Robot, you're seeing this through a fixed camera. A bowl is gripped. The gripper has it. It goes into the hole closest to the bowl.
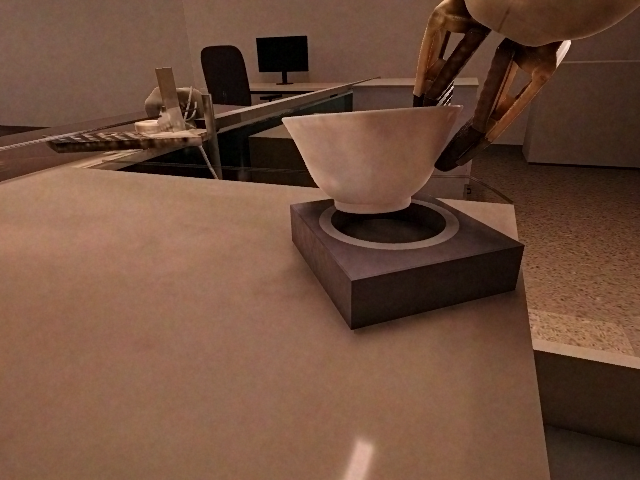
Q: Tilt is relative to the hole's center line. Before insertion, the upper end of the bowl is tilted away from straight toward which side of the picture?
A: Left
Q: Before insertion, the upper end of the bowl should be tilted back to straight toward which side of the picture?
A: Right
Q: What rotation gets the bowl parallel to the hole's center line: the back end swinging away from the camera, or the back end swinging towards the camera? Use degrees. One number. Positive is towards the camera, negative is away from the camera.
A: 8
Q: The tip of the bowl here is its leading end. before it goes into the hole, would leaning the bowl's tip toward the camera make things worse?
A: yes
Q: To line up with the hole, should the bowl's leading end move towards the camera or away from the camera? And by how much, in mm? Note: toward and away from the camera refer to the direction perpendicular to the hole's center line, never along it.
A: towards, 11.6 mm
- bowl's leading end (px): [372, 205]
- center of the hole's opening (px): [387, 218]
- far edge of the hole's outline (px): [387, 200]
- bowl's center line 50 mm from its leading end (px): [370, 137]
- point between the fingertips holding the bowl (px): [431, 158]
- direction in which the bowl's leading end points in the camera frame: [0.07, 0.95, 0.29]
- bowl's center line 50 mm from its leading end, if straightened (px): [374, 138]
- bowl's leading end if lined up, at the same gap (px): [387, 211]
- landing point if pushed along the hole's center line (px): [372, 212]
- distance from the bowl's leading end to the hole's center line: 16.4 mm
